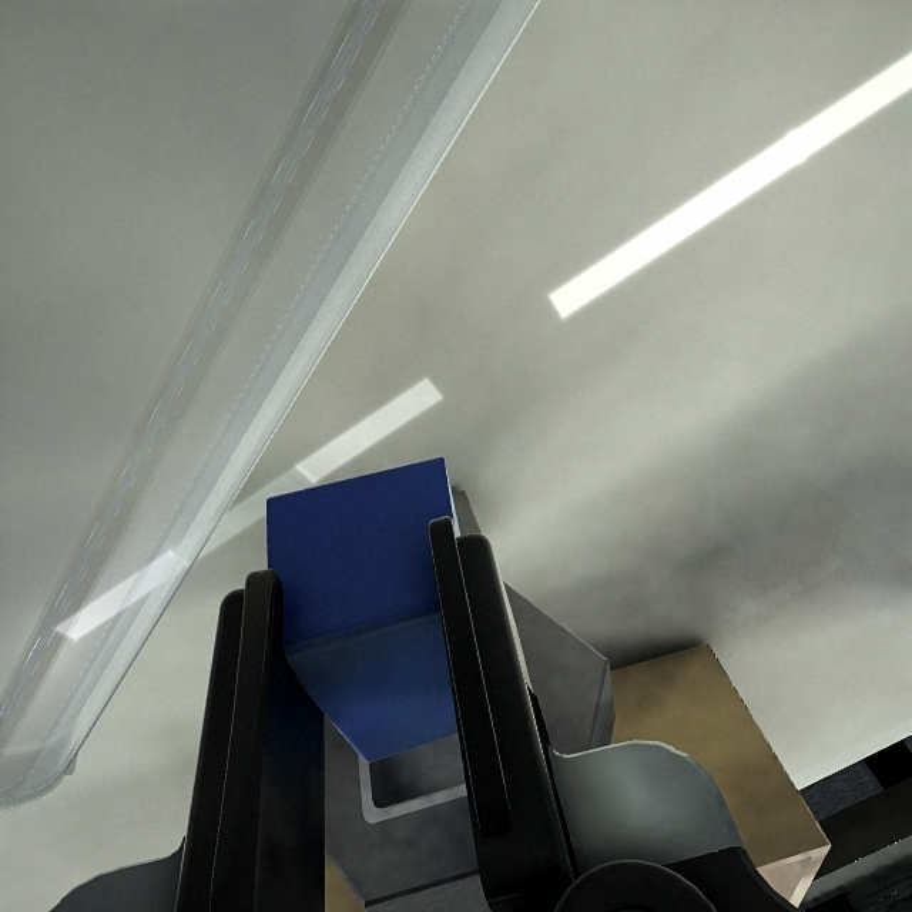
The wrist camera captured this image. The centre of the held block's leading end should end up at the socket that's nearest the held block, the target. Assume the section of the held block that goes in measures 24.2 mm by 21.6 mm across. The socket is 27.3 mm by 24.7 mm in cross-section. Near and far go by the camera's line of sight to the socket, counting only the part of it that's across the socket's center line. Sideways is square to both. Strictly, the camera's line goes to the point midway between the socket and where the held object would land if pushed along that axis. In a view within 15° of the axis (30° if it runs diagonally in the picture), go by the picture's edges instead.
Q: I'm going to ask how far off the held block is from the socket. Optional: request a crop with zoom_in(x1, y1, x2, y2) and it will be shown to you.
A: zoom_in(230, 412, 730, 912)
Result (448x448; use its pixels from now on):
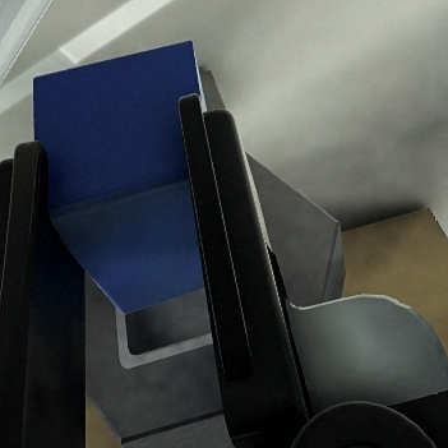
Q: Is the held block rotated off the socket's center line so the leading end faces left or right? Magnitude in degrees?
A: right, 1°
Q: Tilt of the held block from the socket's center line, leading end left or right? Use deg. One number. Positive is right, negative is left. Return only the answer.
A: 1
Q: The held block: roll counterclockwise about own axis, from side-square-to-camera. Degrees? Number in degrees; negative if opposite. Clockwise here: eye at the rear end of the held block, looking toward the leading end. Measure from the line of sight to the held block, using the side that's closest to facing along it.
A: -12
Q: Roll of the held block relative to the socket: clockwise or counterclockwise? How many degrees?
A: counterclockwise, 1°
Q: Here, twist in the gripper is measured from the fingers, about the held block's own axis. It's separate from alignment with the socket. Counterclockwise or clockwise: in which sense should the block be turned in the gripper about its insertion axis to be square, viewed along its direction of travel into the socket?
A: Clockwise
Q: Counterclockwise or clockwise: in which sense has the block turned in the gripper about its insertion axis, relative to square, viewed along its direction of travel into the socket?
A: Counterclockwise
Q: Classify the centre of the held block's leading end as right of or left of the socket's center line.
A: right
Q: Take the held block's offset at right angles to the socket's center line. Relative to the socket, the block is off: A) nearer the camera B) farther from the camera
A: A
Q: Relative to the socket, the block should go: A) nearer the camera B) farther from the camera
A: B
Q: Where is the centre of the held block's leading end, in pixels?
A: [173, 230]
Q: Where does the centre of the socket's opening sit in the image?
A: [184, 265]
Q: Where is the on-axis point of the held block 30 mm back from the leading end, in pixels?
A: [115, 108]
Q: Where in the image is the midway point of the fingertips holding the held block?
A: [133, 168]
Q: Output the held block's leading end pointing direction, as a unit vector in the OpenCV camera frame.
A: [0.22, 0.73, 0.65]
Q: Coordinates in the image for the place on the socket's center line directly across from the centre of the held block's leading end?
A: [159, 208]
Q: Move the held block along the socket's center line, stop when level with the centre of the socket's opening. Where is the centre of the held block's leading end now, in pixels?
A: [198, 286]
